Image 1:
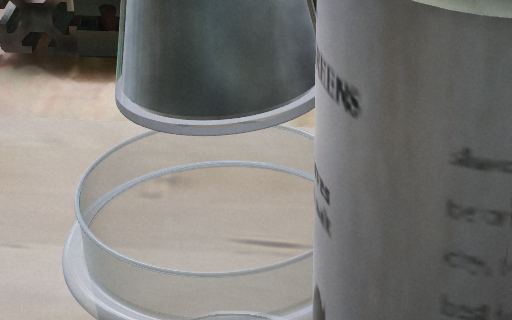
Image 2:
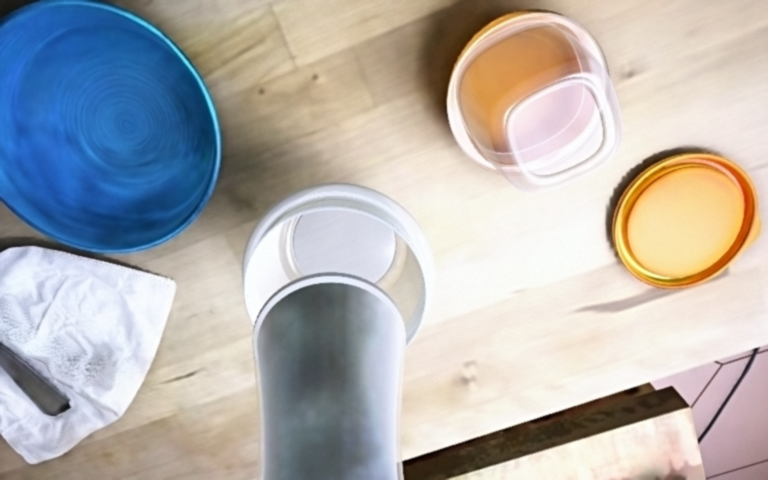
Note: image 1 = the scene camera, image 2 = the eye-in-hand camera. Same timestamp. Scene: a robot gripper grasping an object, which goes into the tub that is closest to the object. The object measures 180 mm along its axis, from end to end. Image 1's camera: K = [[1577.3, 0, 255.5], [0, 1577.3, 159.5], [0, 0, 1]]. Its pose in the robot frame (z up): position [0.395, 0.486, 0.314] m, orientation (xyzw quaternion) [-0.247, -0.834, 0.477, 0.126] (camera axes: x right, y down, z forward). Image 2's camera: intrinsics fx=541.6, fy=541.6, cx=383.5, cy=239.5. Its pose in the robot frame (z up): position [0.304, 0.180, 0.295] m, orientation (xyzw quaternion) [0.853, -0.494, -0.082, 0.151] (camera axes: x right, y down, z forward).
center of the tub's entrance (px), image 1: (219, 190)
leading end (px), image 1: (223, 90)
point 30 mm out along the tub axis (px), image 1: (215, 101)
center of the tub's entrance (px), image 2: (335, 296)
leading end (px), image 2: (330, 339)
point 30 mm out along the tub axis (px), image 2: (330, 328)
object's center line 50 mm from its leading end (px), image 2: (330, 424)
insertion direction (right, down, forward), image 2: [-0.01, -0.34, 0.94]
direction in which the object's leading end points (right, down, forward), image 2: [-0.10, -0.38, 0.92]
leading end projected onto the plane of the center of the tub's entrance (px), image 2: (335, 305)
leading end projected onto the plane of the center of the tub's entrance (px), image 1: (227, 182)
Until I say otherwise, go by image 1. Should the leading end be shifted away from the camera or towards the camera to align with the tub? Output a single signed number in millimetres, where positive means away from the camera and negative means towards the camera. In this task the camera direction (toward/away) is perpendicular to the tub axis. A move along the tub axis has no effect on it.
-4.0
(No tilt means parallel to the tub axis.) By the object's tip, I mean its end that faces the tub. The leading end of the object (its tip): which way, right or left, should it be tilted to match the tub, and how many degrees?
Left, 3°
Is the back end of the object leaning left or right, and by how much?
Left, 3°
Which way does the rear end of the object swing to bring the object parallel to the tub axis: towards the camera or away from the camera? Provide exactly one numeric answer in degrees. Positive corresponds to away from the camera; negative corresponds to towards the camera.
-5
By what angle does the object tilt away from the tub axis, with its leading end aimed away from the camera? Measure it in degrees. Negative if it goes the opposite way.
-5
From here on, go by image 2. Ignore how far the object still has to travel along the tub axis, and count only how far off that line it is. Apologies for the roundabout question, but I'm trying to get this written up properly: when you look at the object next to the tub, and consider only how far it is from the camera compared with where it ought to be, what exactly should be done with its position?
Move it closer to the camera
